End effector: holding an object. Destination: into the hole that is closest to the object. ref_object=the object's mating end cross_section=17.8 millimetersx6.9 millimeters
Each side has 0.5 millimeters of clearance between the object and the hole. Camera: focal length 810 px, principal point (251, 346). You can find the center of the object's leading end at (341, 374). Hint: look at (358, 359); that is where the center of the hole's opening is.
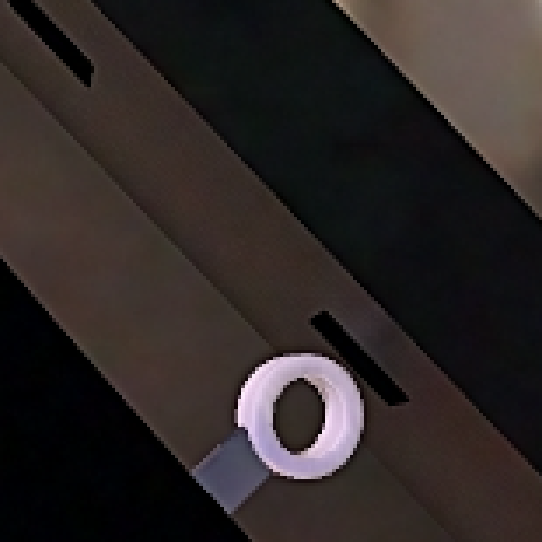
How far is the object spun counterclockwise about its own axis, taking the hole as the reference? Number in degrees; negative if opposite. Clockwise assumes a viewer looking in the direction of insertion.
-12

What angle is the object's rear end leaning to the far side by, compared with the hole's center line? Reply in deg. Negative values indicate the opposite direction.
4

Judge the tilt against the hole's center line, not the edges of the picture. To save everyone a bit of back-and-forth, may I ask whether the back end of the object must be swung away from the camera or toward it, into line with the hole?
Toward

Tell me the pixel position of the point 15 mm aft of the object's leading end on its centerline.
(270, 443)

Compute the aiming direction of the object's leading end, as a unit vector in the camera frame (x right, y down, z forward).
[0.71, -0.66, 0.25]

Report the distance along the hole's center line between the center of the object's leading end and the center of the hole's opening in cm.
0.4 cm

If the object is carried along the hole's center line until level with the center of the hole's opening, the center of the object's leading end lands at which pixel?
(356, 358)

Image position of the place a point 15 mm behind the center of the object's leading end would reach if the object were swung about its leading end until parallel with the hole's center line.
(273, 443)
